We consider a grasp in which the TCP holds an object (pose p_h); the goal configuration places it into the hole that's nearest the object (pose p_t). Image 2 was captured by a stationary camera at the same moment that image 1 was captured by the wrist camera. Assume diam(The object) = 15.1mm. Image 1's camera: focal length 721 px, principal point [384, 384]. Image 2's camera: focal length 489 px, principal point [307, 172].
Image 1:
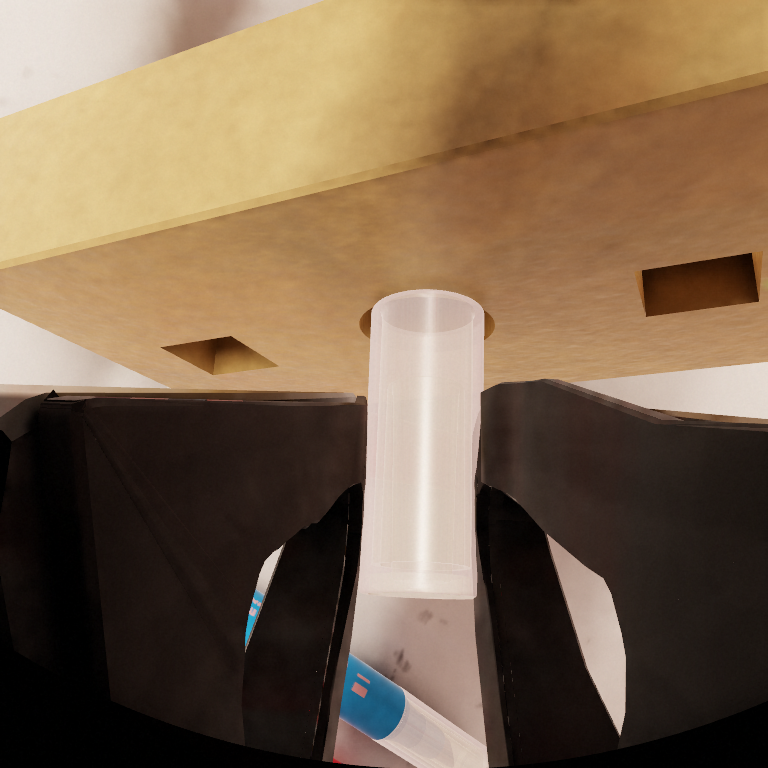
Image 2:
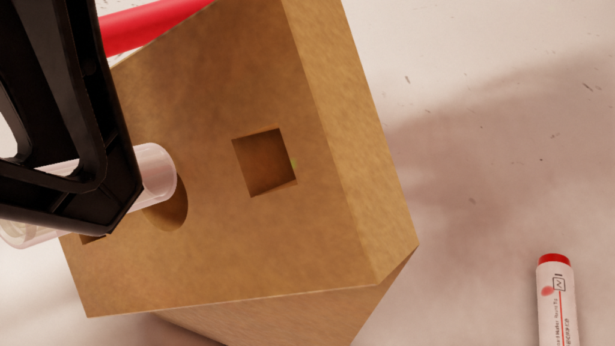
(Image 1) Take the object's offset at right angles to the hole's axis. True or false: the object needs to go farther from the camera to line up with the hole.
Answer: True
